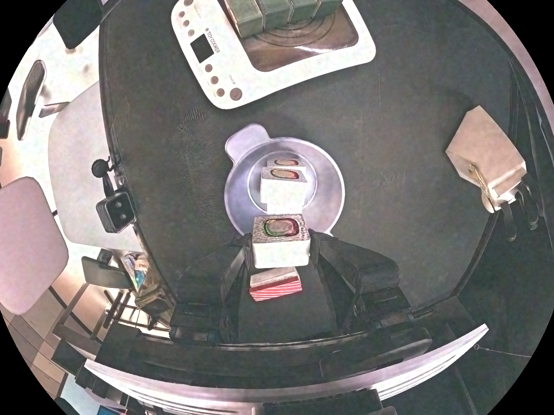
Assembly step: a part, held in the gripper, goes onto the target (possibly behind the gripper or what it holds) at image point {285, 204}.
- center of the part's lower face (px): (278, 226)
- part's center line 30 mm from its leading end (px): (281, 248)
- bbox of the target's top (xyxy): [267, 194, 303, 214]
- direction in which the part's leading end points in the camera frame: [-0.06, -0.44, 0.90]
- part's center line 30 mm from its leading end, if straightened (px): (281, 249)
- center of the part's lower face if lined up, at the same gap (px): (290, 230)
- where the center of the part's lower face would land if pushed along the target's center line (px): (275, 200)

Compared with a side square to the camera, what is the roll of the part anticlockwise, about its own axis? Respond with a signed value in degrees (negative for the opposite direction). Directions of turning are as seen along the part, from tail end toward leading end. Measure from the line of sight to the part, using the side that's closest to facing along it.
-5

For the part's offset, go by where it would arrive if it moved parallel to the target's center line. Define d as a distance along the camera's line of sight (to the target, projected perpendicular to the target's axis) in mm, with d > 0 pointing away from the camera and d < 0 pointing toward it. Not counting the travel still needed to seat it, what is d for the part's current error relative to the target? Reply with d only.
-6.2

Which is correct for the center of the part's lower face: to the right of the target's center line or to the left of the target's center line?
left

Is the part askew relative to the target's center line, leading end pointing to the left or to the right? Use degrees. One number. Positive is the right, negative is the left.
0

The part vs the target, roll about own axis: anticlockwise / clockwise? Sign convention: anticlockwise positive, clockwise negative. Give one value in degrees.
1
